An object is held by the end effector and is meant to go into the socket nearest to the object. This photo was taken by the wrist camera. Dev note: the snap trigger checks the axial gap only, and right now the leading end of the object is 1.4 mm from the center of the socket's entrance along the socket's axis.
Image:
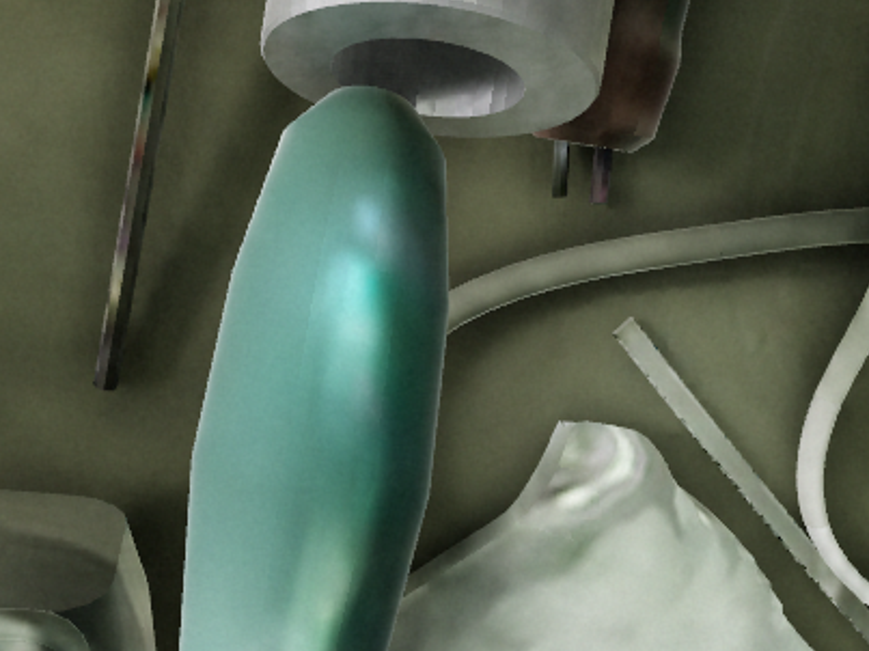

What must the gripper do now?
Tilt the object's rear end 10° further from the camera, pivoting on its leading end. Move the object 6.0 mm to the right and 5.8 mm nearer to the camera. Then guide it straight in.

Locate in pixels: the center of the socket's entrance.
(426, 81)

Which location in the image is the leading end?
(375, 102)

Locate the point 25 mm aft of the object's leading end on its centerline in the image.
(342, 283)

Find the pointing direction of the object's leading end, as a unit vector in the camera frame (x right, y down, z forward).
[0.18, -0.97, 0.16]

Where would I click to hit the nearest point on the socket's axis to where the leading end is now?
(424, 92)

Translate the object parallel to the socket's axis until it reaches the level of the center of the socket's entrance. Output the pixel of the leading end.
(377, 91)

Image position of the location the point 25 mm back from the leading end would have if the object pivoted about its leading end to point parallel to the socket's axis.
(346, 291)

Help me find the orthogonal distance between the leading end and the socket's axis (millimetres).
8.3
